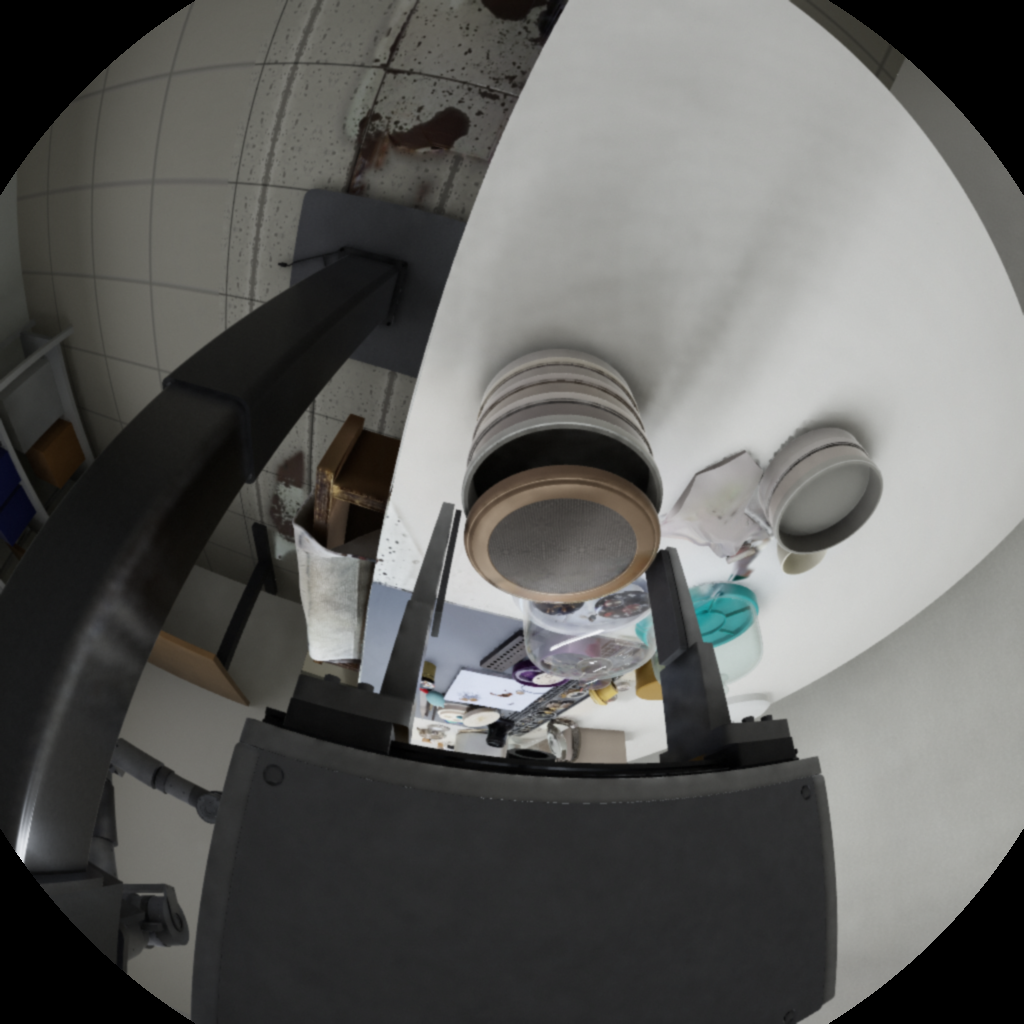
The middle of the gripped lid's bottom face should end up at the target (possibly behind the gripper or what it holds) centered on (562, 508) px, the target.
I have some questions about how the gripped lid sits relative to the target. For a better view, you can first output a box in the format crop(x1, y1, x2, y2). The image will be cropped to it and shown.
crop(320, 320, 710, 710)
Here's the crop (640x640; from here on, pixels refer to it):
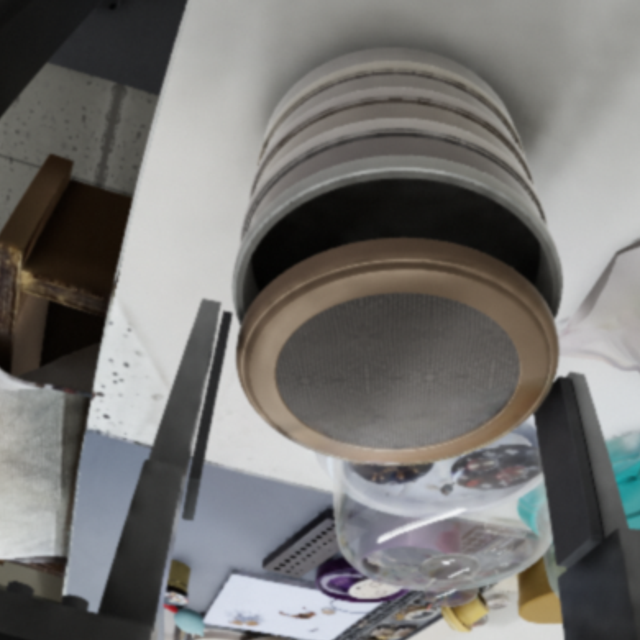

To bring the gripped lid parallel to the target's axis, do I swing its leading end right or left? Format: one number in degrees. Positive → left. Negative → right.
-0.2

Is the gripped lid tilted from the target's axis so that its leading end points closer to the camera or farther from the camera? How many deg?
Farther, 0.2 degrees

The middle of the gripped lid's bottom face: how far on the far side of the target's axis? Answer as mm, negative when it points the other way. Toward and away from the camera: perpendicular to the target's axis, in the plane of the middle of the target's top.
16.1

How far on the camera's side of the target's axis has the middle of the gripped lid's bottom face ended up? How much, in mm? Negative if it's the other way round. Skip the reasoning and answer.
-16.1
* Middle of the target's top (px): (398, 308)
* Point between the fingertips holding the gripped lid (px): (396, 364)
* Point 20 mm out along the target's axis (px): (401, 385)
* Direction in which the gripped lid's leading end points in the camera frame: [0.05, -0.71, 0.70]
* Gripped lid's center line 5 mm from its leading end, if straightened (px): (398, 380)
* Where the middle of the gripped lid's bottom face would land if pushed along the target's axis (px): (397, 360)
